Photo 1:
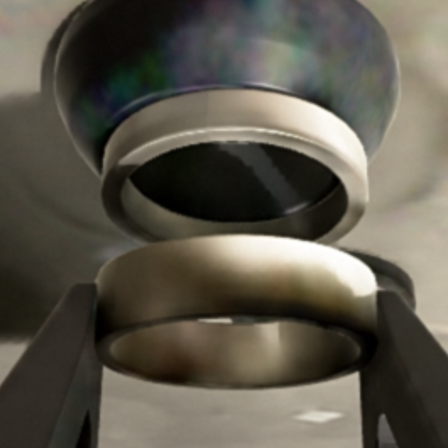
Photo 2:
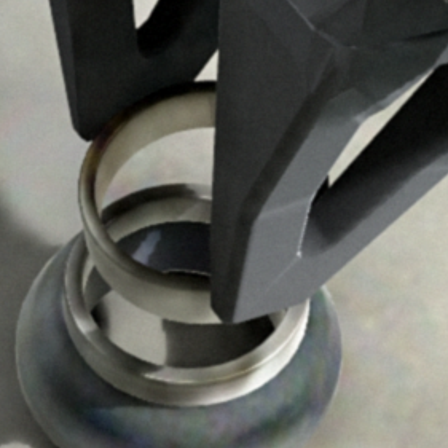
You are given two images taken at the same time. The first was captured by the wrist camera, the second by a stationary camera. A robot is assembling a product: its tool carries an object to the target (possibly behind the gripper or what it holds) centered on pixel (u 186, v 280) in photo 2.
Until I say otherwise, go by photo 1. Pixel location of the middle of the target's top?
[234, 205]

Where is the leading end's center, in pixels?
[235, 285]

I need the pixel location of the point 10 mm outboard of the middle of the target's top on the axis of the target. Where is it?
[233, 273]

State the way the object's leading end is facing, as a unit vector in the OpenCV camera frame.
[0.00, -0.92, 0.39]

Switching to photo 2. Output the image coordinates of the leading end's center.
[207, 217]

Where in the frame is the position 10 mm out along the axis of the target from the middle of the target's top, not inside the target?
[188, 238]

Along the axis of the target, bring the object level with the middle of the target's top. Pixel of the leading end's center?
[204, 272]

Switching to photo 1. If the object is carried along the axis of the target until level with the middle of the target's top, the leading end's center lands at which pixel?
[237, 194]

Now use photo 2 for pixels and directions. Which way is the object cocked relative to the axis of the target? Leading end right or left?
right

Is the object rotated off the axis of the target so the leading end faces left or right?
right

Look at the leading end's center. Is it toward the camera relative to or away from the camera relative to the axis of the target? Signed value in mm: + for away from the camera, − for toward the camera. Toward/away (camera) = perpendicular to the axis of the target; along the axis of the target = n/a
1

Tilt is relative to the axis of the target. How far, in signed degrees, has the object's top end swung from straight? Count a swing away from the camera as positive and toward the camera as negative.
-5°
